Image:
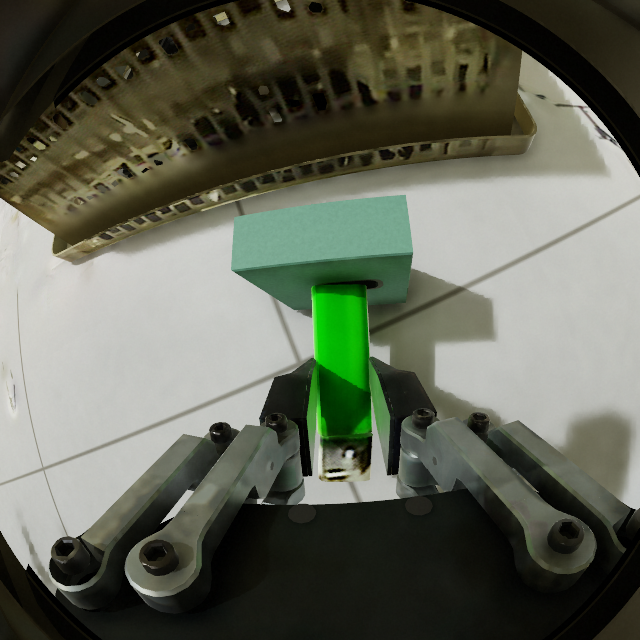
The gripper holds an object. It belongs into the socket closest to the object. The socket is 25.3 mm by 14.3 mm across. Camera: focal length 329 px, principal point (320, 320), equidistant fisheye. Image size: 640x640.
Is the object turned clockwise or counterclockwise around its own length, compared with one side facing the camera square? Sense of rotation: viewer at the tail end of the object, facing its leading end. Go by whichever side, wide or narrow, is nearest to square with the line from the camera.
clockwise
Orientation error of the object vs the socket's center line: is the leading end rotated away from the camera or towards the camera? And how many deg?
towards, 6 degrees
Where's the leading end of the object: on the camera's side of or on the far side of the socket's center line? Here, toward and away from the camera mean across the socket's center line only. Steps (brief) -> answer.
Leading end at (338, 287), socket at (349, 286)
Gap along the axis ≈ 2.0 mm
Pushed straight in, it lands at (338, 282)
Its miss has a component of 4.0 px towards the camera
Scale that way ≈ 0.62 px/mm
Offset = 4.0 / 0.62 = 6.5 mm
Final answer: camera's side
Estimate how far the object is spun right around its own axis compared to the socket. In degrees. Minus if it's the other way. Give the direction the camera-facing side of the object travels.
+18
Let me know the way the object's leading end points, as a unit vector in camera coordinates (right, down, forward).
[-0.03, -1.00, 0.07]
